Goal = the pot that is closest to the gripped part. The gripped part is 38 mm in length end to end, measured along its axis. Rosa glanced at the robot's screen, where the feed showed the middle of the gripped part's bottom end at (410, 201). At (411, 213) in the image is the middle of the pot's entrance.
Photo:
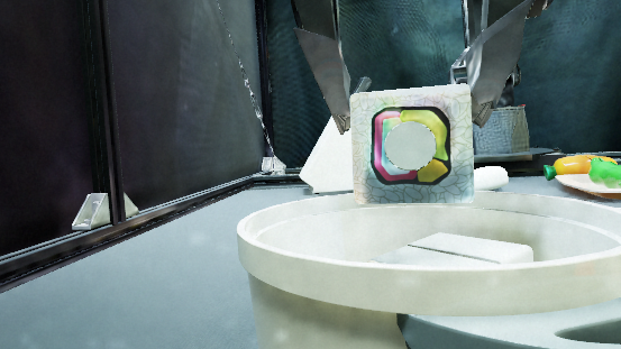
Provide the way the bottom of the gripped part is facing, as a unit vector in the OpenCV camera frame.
[0.04, 1.00, -0.01]
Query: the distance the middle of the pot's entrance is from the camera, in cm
14.5 cm
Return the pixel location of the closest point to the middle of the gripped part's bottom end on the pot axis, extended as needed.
(410, 204)
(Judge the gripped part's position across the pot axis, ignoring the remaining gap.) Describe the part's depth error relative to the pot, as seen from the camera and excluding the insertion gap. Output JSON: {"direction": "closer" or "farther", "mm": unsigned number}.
{"direction": "farther", "mm": 7.0}
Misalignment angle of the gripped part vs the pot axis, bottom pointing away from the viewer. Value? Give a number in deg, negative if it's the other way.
-5
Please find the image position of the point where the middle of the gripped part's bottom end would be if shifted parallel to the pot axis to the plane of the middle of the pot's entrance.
(410, 209)
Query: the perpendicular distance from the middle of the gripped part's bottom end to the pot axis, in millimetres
7.0 mm
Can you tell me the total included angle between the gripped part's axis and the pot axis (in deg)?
5°
